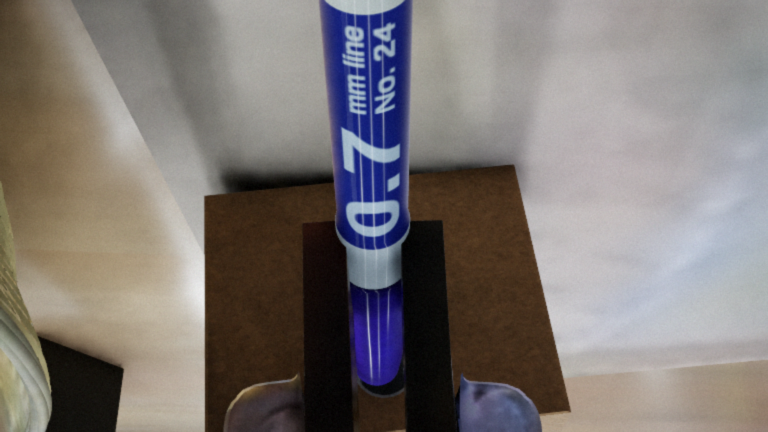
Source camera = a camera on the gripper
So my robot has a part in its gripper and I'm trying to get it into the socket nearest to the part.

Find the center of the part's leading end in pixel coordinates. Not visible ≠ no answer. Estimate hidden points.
(377,364)

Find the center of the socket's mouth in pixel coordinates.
(384,368)

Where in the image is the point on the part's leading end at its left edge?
(354,366)

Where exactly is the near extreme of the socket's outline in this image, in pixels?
(385,395)

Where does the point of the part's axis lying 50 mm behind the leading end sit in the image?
(373,239)

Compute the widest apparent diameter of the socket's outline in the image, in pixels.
56 px

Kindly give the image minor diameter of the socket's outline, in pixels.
52 px

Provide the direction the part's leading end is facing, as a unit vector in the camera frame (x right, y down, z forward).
[0.01, 0.56, 0.83]

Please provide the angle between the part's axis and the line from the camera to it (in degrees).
24°

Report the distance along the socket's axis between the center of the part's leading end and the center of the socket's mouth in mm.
17.5 mm

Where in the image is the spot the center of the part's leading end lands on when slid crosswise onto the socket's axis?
(383,338)

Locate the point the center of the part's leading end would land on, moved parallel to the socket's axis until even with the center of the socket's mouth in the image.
(378,392)

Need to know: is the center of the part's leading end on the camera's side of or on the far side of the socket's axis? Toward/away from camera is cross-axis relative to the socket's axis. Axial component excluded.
camera's side

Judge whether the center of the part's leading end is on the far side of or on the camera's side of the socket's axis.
camera's side

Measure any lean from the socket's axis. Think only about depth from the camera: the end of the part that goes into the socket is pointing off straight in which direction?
Toward the camera

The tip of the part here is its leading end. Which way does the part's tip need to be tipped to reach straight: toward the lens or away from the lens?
Away from the lens, by 3°.
